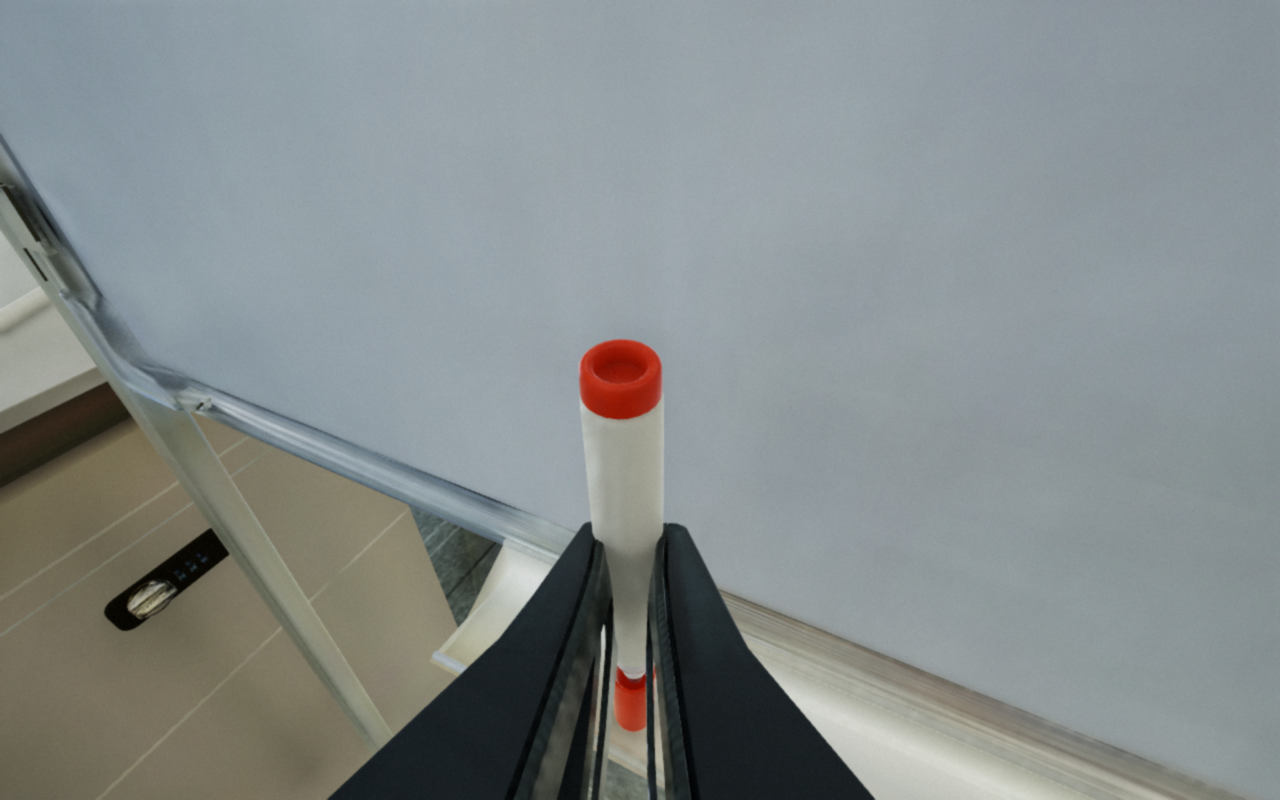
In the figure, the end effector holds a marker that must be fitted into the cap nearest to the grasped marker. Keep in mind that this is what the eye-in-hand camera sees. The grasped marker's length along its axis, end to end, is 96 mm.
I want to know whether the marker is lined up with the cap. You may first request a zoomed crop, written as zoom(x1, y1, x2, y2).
zoom(560, 570, 730, 740)
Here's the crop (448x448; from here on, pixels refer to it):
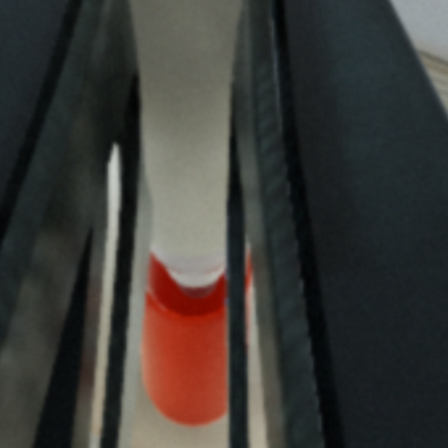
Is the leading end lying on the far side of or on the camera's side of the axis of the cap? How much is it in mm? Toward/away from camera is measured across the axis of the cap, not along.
3.6 mm to the camera's side
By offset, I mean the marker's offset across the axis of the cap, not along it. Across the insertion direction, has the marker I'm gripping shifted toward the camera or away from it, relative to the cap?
It has shifted toward the camera.
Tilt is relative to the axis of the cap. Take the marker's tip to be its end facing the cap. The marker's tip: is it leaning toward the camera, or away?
away
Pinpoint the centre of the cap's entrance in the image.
(194,266)
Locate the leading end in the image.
(197,289)
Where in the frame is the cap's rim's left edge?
(145,268)
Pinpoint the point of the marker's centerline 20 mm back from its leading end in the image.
(192,190)
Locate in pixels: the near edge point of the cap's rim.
(195,316)
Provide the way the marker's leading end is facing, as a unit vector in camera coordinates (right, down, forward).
[0.01, 0.73, 0.69]
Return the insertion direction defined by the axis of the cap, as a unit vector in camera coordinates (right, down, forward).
[0.01, 0.78, 0.63]
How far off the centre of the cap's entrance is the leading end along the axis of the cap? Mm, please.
3.0 mm
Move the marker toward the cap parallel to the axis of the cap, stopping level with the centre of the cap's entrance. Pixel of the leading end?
(198,305)
